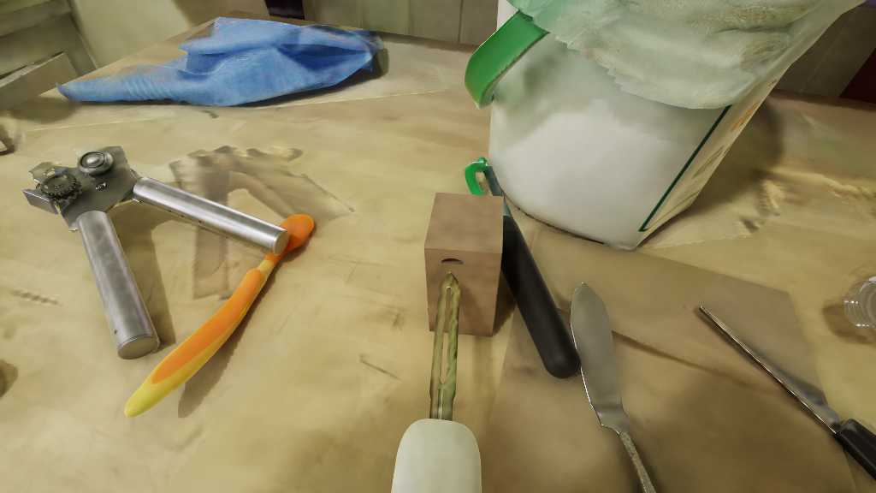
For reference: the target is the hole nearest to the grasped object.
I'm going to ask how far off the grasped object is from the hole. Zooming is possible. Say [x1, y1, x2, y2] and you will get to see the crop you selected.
[390, 220, 500, 330]
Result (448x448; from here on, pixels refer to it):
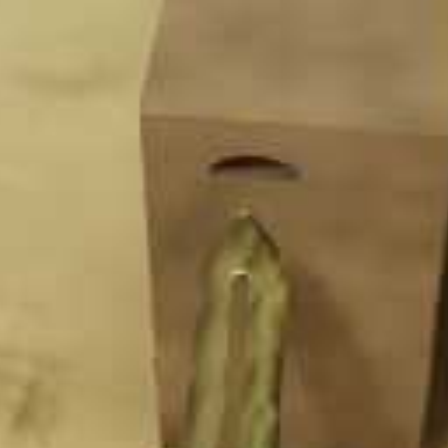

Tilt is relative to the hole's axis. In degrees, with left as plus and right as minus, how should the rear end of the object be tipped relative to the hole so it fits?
+3°

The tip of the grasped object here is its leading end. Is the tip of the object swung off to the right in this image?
No.

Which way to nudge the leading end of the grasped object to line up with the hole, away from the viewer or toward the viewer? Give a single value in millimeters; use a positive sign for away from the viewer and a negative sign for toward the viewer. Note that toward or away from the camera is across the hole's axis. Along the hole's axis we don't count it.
2

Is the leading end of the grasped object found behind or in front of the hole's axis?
In front

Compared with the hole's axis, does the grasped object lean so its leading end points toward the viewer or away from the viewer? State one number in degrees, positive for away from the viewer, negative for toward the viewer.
-4

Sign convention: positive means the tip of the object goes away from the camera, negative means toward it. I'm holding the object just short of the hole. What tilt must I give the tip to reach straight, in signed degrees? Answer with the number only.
4
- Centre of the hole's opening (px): [254, 167]
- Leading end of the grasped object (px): [246, 212]
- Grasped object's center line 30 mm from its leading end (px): [229, 439]
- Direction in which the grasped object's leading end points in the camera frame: [0.08, -0.74, 0.67]
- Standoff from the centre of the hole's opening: 10 mm
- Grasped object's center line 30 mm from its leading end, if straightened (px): [214, 425]
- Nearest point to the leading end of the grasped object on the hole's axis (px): [246, 225]
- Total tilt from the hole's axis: 5°
